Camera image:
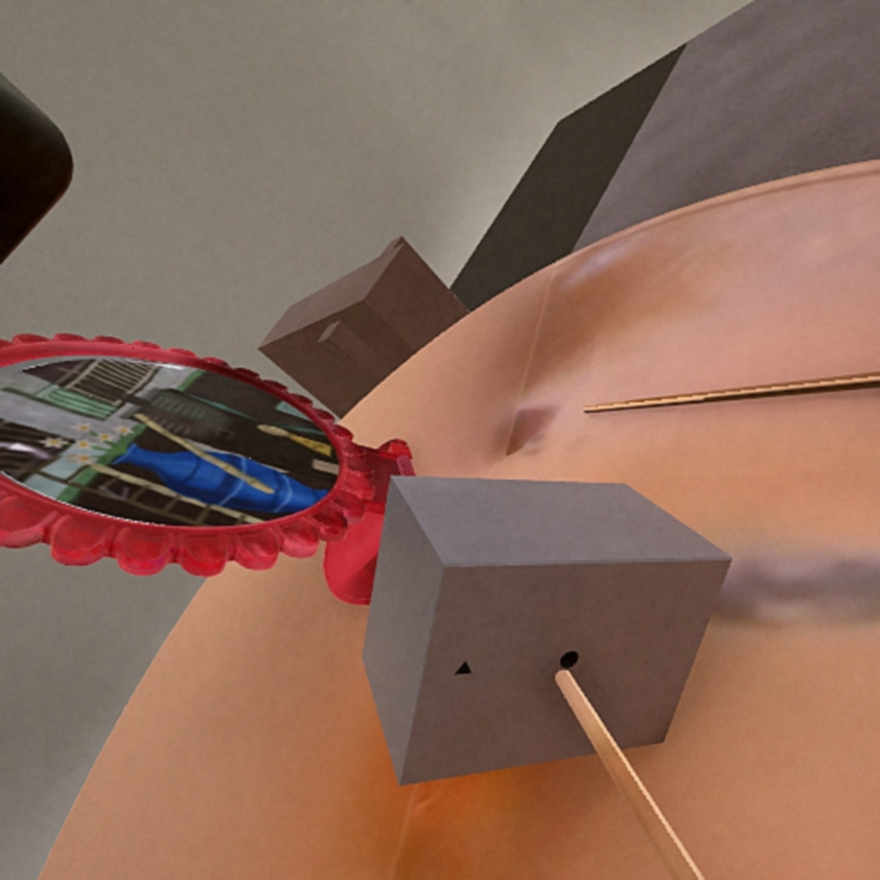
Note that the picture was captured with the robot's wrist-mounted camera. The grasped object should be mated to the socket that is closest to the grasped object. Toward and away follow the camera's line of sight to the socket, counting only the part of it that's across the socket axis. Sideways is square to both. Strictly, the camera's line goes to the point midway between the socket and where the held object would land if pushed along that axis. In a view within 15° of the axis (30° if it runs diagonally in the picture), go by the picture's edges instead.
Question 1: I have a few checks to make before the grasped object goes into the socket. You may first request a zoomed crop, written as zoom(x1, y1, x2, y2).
zoom(490, 590, 670, 770)
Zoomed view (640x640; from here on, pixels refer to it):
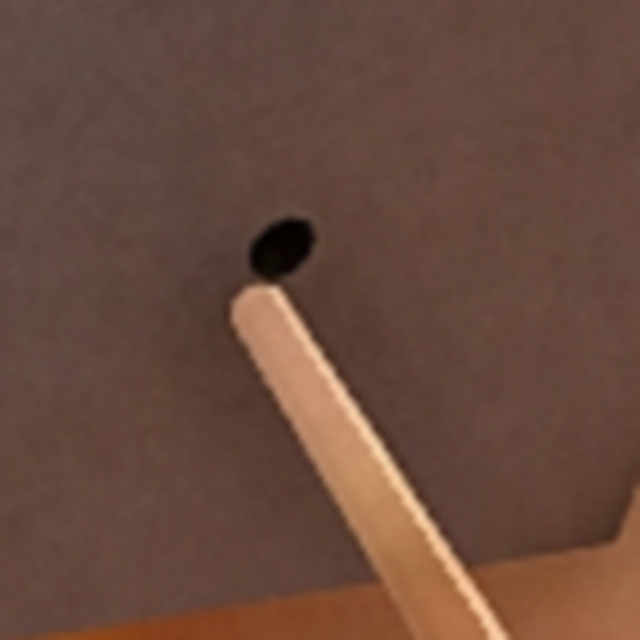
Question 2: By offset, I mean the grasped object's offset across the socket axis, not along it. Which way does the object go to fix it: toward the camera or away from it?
Toward the camera, 1.5 mm.
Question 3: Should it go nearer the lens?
Yes
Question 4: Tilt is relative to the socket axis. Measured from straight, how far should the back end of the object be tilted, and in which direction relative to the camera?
12°, away from the camera
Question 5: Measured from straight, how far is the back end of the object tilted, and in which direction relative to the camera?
12°, toward the camera
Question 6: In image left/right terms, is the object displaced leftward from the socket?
Yes
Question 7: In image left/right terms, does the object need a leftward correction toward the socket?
No
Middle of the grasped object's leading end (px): (258, 310)
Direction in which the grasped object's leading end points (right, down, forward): [-0.17, -0.21, 0.96]
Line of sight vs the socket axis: 51°
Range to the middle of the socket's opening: 15.1 cm
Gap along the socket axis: 1.6 mm
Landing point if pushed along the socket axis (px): (247, 294)
